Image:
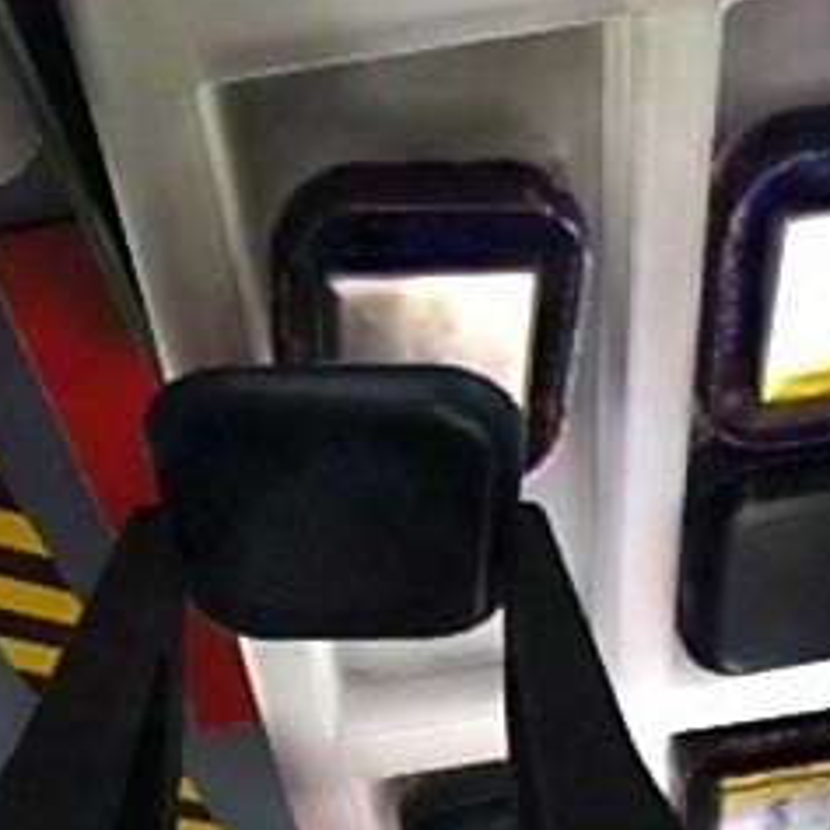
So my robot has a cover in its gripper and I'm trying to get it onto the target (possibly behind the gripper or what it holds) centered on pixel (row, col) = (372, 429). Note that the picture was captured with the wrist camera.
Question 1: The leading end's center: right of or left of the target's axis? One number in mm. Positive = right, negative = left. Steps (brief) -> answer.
Leading end at [341, 512], target at [429, 372]
Gap along the axis ≈ 26.1 mm
Pushed straight on, it lands at [325, 364]
Its miss has a component of 101.8 px left
Scale that way ≈ 8.09 px/mm
Offset = 101.8 / 8.09 = 12.6 mm
=> -12.6
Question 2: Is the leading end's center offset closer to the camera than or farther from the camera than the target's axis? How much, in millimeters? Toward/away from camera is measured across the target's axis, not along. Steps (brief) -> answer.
Leading end at [341, 512], target at [429, 372]
Gap along the axis ≈ 26.1 mm
Pushed straight on, it lands at [325, 364]
Its miss has a component of 23.6 px closer to the camera
Scale that way ≈ 6.41 px/mm
Offset = 23.6 / 6.41 = 3.7 mm
=> closer, 3.7 mm
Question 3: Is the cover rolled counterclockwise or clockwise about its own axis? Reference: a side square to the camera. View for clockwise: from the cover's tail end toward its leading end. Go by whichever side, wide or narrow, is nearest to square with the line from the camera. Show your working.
Across its leading end, its midline runs from [163, 514] to [518, 510]
Square to the camera, that would run from [162, 506] to [517, 518]
So it's rolled about 4° counterclockwise
=> counterclockwise
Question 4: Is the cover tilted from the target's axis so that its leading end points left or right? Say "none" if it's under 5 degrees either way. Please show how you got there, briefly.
Leading end at [341, 512]
10 mm back along its center line: [338, 588]
If it were straight, that would be at [348, 579]
The difference has a component of 11.5 px left
At about 9.63 px/mm, that's 11.5 / 9.63 = 1.2 mm
Its tail end leans asin(1.2 / 10) = 7° that way, so its leading end points right
=> right
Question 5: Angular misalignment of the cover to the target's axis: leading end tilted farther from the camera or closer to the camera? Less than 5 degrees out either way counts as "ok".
closer
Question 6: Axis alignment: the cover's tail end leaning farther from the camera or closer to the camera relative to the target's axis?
farther
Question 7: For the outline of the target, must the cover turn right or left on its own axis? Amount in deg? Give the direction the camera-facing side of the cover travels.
right, 2 degrees
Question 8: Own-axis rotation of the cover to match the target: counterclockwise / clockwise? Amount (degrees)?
clockwise, 2 degrees
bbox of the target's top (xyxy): [316, 265, 545, 466]
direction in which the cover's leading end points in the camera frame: [0.00, -0.81, 0.59]
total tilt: 10 degrees
